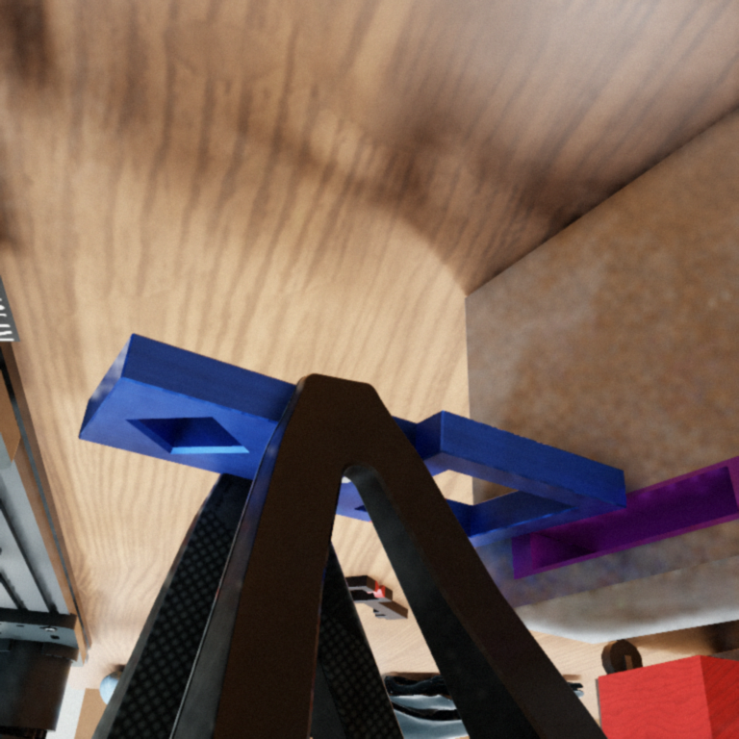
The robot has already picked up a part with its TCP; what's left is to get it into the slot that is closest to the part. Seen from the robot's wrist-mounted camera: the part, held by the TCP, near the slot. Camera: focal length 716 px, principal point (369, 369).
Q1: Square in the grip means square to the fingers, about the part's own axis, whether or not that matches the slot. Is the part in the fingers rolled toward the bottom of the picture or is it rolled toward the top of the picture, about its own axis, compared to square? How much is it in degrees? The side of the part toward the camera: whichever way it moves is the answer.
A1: 6° down
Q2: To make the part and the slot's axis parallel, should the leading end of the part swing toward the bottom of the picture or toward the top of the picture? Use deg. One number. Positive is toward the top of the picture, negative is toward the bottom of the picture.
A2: -2
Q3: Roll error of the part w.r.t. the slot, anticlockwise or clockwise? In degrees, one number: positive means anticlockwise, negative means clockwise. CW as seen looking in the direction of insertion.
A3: -5
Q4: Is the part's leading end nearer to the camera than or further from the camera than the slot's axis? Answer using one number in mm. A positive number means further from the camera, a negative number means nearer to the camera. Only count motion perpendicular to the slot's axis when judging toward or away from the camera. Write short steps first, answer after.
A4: Leading end at (542, 512), slot at (620, 522)
Gap along the axis ≈ 1.7 mm
Pushed straight in, it lands at (548, 514)
Its miss has a component of 71.3 px further from the camera
Scale that way ≈ 4.18 px/mm
Offset = 71.3 / 4.18 = 17.1 mm
Answer: 17.1
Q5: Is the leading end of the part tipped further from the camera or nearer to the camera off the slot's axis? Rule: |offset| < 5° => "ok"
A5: ok
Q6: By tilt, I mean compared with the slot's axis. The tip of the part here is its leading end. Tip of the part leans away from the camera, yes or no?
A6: No
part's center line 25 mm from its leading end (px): (439, 484)
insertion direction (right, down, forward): [0.81, 0.33, 0.49]
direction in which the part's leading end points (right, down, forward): [0.85, 0.30, 0.43]
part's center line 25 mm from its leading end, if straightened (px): (446, 480)
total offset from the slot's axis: 17.3 mm
